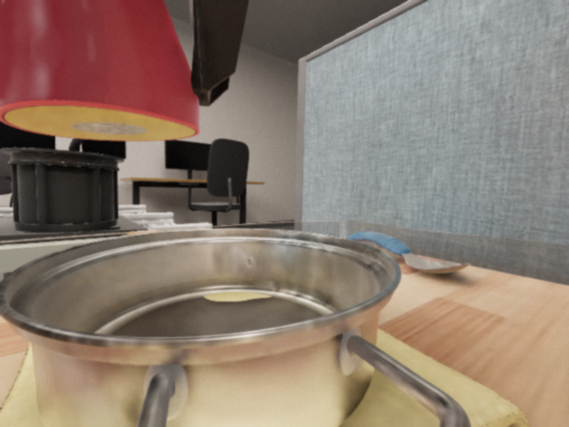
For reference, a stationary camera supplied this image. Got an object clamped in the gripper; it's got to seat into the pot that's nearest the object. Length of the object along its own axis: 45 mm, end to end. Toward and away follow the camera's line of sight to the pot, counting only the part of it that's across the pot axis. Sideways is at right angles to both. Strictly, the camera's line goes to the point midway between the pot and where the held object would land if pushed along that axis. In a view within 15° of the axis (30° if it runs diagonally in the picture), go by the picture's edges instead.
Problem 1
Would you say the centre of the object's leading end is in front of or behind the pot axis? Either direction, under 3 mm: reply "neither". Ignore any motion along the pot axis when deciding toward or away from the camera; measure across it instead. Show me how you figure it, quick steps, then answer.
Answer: Leading end at (110, 128), pot at (228, 252)
Gap along the axis ≈ 33.8 mm
Pushed straight in, it lands at (115, 263)
Its miss has a component of 3.9 px toward the viewer
Scale that way ≈ 0.84 px/mm
Offset = 3.9 / 0.84 = 4.6 mm
Final answer: in front
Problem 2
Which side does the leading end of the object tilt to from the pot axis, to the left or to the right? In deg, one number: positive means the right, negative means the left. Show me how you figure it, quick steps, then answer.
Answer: Leading end at (110, 128)
20 mm back along its center line: (102, 41)
If it were straight, that would be at (107, 42)
The difference has a component of 5.8 px to the left
At about 4.98 px/mm, that's 5.8 / 4.98 = 1.2 mm
Its upper end leans asin(1.2 / 20) = 3° that way, so its leading end points to the right
Final answer: 3
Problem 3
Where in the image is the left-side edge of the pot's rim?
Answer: (28, 264)
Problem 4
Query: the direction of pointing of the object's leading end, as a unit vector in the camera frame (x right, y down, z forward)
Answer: [0.03, 0.99, 0.11]
